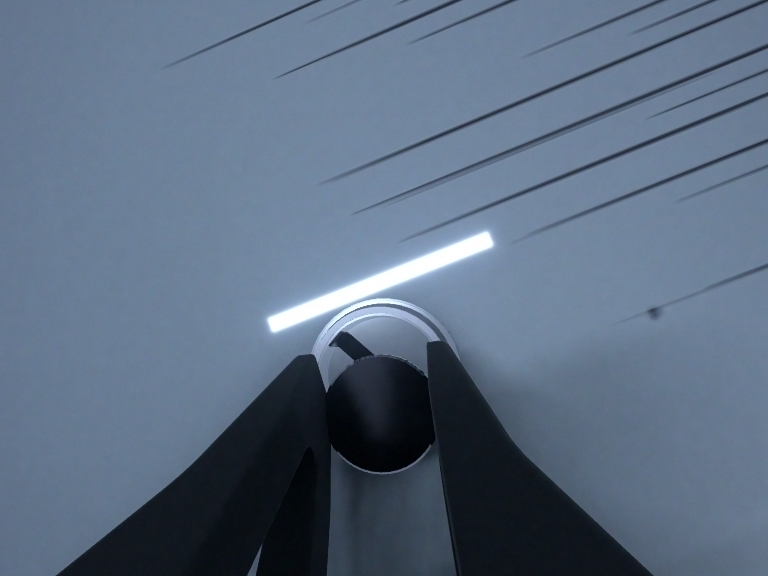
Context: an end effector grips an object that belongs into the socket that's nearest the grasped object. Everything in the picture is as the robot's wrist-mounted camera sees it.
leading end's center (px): (382, 411)
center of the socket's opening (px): (379, 377)
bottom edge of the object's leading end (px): (382, 470)
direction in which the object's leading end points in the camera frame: [0.11, 0.10, 0.99]
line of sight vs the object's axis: 10 deg
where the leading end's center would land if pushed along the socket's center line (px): (384, 410)
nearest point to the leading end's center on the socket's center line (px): (378, 378)

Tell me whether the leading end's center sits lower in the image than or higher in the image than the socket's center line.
lower

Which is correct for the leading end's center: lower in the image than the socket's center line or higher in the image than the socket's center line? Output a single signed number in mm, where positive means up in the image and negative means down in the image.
-6
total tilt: 1 deg
